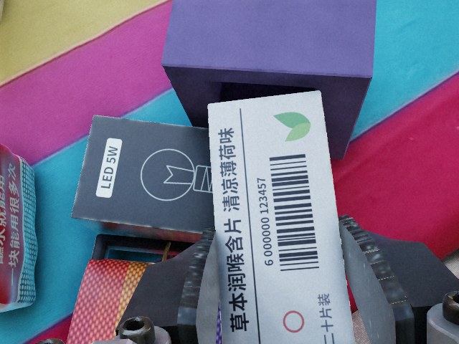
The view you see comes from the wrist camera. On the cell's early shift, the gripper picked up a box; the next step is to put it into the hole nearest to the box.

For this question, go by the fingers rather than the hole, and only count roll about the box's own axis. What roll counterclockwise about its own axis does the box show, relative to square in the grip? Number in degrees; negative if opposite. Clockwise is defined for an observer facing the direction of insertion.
+2.3
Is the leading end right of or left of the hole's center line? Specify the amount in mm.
right, 1.6 mm
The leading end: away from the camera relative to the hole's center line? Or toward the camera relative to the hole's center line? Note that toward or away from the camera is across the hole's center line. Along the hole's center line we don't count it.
toward
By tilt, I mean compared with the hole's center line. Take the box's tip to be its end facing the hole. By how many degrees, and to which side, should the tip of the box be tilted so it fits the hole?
11.6° to the right
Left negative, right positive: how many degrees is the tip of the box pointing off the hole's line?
-11.6°
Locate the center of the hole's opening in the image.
(261, 104)
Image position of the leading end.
(265, 113)
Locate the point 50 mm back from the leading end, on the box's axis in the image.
(281, 272)
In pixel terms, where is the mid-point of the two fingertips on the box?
(276, 239)
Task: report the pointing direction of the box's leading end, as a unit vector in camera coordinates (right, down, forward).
[-0.07, -0.95, 0.29]
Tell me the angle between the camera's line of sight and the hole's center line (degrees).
64.8°
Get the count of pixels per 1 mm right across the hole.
3.0
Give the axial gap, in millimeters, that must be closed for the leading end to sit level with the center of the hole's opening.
6.0 mm
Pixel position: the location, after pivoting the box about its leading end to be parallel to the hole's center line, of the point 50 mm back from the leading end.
(246, 271)
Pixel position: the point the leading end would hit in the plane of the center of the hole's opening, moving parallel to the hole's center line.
(267, 96)
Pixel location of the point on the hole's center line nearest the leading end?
(259, 120)
